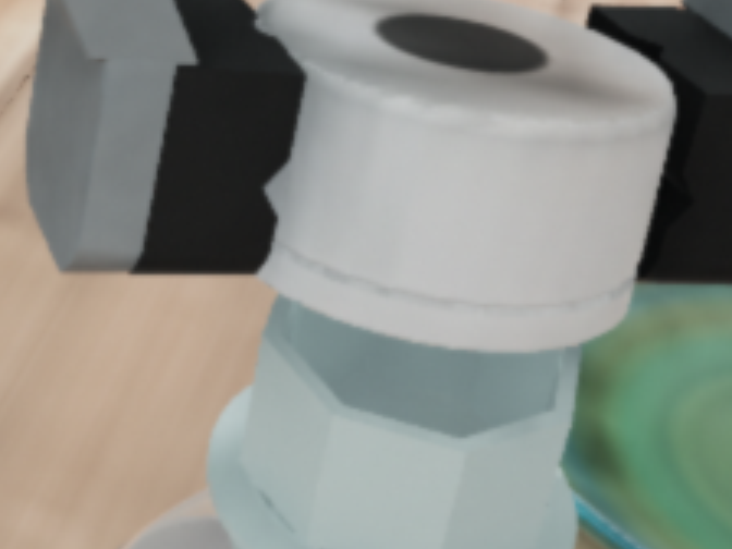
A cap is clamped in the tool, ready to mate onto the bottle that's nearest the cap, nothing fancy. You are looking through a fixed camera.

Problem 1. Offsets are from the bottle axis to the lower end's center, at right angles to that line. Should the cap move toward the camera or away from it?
away

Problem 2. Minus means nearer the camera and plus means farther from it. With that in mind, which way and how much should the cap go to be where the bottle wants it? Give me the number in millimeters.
+2.6 mm

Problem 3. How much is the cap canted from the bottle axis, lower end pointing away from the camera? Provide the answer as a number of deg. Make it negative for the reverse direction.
-12

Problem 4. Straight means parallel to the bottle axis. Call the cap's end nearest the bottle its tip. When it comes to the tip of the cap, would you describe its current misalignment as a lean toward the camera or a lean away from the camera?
Toward
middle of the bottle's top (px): (423, 338)
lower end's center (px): (417, 254)
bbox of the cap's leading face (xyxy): [214, 172, 626, 355]
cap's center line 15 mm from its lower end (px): (454, 72)
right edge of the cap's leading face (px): (628, 303)
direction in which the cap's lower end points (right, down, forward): [-0.12, 0.95, 0.30]
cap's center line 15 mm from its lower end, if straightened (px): (453, 90)
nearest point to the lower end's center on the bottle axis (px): (445, 242)
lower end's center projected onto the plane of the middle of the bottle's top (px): (395, 351)
